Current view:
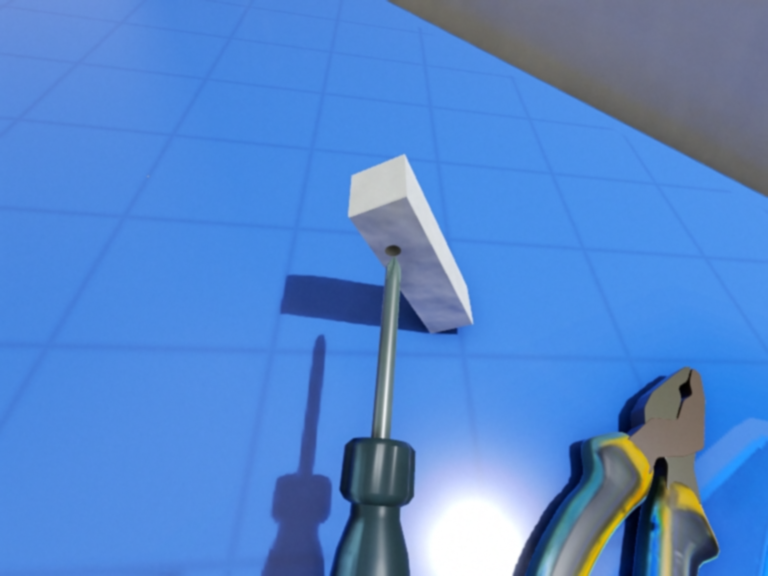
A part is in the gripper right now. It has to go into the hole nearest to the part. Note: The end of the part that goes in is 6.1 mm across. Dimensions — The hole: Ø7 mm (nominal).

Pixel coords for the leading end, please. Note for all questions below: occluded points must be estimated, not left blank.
[394, 257]

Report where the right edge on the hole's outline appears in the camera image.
[401, 250]

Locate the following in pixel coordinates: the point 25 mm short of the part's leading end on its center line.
[390, 314]

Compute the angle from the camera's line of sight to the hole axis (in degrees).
47

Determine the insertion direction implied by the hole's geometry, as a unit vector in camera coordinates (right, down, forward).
[0.00, -0.79, 0.61]

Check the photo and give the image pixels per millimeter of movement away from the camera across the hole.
1.6

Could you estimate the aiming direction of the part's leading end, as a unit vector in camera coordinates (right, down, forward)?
[0.07, -0.87, 0.48]

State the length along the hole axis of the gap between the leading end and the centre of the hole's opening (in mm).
9.8

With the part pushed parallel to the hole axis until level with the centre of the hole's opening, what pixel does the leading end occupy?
[393, 240]

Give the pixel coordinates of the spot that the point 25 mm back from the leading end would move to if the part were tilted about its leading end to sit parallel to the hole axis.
[395, 309]

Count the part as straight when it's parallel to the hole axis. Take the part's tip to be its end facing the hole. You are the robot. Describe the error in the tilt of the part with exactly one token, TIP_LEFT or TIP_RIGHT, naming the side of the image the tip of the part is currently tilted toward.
TIP_RIGHT

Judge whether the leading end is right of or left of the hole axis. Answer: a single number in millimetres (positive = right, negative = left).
0.5

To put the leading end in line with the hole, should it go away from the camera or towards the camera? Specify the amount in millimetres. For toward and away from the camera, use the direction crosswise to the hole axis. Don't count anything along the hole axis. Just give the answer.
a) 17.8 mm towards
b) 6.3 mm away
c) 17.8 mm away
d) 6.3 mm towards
b

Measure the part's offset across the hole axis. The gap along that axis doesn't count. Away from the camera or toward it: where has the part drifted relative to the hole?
Toward it

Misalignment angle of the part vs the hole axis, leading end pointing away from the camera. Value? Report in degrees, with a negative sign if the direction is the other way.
-9

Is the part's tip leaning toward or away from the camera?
It's leaning toward the camera.
